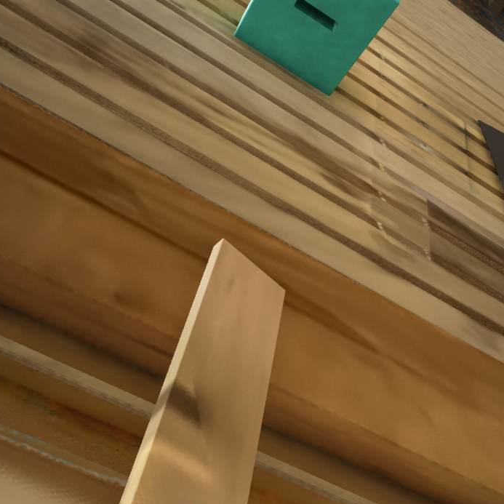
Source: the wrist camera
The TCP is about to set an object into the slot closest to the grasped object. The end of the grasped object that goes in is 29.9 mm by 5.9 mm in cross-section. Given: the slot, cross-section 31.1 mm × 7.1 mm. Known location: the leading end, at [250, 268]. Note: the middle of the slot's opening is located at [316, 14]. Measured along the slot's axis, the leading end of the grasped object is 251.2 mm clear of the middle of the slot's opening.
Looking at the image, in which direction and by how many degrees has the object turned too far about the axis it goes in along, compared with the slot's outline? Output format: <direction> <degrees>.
clockwise 11.3
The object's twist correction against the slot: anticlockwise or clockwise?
The twist correction is anticlockwise.
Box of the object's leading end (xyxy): [212, 237, 286, 297]
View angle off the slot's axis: 23.9°
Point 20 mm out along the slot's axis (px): [312, 28]
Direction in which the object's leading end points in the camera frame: [0.15, -0.62, 0.77]
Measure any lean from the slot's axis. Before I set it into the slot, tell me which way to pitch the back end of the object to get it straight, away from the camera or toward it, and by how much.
Away from the camera by 9.2°
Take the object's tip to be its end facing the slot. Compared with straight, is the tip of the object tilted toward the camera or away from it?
The tip is tilted 9.2° away from the camera.
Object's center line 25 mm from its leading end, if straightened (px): [235, 323]
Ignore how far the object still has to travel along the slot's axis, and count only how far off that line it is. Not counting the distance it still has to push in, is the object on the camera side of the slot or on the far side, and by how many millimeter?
On the camera side, 19.2 mm.
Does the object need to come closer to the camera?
No.
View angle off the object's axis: 38.6°
